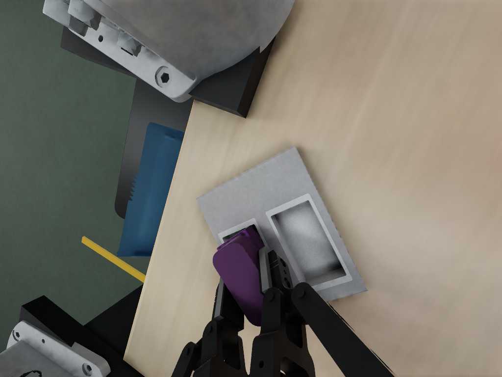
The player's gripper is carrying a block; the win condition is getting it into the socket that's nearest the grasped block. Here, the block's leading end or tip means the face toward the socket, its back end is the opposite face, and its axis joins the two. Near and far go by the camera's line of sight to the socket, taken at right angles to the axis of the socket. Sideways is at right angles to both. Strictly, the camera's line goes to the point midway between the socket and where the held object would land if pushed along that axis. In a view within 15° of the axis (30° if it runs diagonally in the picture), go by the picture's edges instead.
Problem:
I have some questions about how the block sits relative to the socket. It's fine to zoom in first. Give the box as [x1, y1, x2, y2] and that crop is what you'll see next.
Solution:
[190, 200, 330, 340]
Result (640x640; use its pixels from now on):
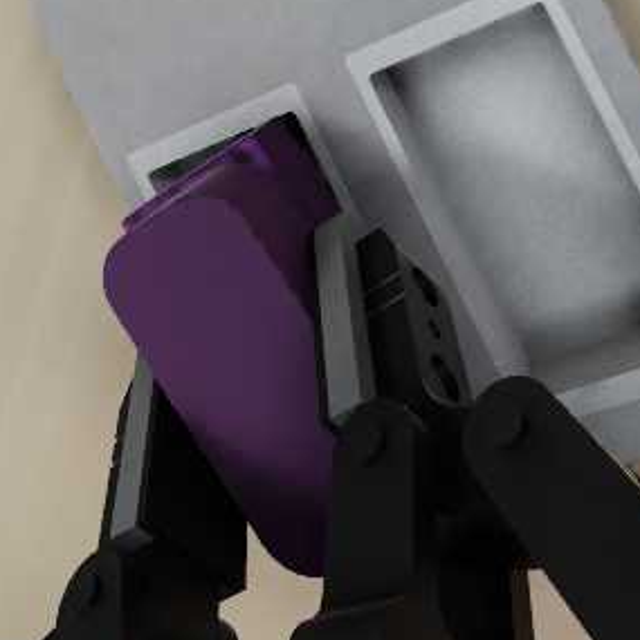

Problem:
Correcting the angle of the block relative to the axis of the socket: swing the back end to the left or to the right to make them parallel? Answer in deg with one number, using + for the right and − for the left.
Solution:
2

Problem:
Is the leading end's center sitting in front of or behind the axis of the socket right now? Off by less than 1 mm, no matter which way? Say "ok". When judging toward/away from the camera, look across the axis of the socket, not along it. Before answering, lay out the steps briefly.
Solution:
Leading end at [308, 296], socket at [293, 295]
Gap along the axis ≈ 2.6 mm
Pushed straight in, it lands at [311, 290]
Its miss has a component of 14.8 px toward the viewer
Scale that way ≈ 4.78 px/mm
Offset = 14.8 / 4.78 = 3.1 mm
Answer: In front

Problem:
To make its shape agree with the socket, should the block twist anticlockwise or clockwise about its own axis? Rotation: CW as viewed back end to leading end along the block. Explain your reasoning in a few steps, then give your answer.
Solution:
Across its leading end, its midline runs from [214, 155] to [406, 444]
Matched to the socket, that would run from [236, 142] to [382, 454]
So it's rolled about 10° anticlockwise
Answer: Clockwise

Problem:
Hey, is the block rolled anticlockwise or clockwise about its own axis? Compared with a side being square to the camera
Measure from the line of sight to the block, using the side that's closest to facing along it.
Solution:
Clockwise
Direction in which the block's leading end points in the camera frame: [0.29, -0.06, 0.96]
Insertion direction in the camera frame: [0.28, -0.10, 0.96]
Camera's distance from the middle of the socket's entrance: 18.5 cm
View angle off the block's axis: 28°
